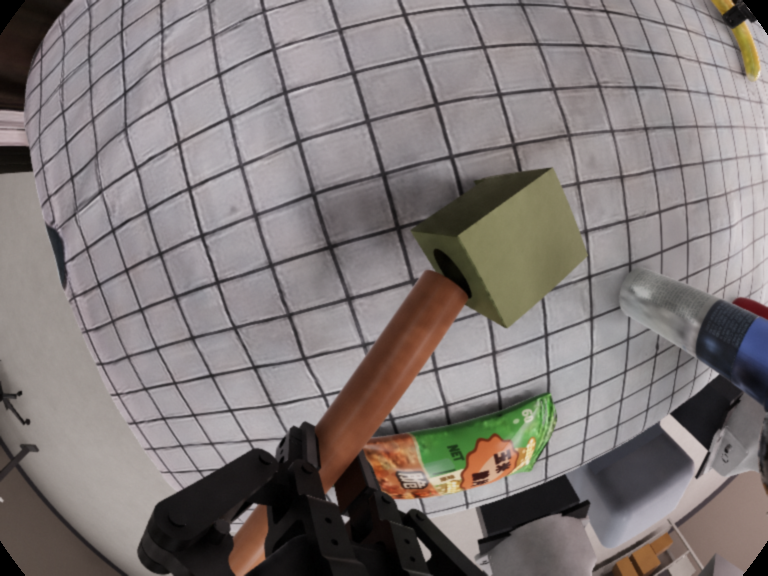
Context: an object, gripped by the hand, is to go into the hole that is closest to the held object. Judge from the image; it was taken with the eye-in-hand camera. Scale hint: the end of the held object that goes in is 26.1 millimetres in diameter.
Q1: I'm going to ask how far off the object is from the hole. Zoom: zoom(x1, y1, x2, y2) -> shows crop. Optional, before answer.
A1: zoom(260, 190, 540, 470)
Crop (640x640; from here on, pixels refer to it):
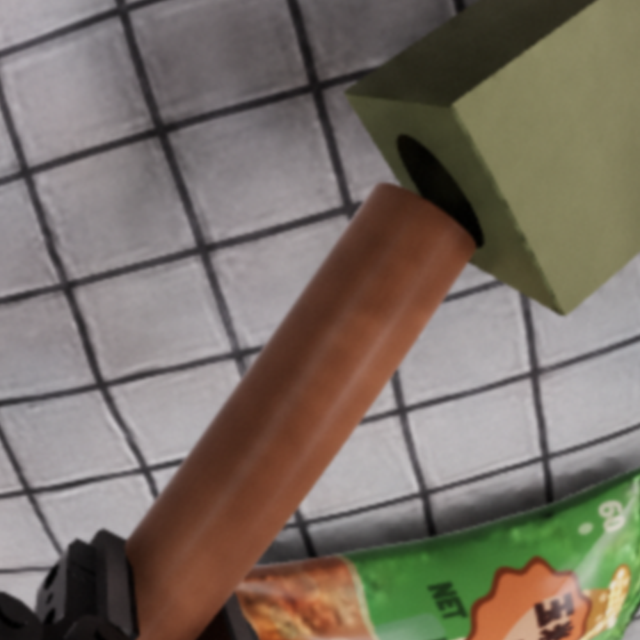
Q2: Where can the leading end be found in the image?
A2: (427, 213)
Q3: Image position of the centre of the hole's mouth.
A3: (439, 191)
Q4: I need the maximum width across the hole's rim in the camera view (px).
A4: 139 px
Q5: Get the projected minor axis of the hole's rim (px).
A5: 36 px
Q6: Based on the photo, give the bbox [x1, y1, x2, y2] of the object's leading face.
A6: [378, 178, 478, 247]
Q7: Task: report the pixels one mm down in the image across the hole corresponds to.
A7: 4.7
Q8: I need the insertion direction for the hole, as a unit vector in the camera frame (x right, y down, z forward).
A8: [0.81, -0.58, 0.06]
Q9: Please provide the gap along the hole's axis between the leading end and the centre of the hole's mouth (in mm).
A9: 4.3 mm
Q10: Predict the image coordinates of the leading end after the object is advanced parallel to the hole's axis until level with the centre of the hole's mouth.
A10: (443, 202)
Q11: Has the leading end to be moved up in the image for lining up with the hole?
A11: Yes
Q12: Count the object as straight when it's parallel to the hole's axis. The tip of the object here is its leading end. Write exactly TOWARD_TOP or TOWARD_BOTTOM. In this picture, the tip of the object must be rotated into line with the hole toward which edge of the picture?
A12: TOWARD_BOTTOM
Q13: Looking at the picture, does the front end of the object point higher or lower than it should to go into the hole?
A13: higher
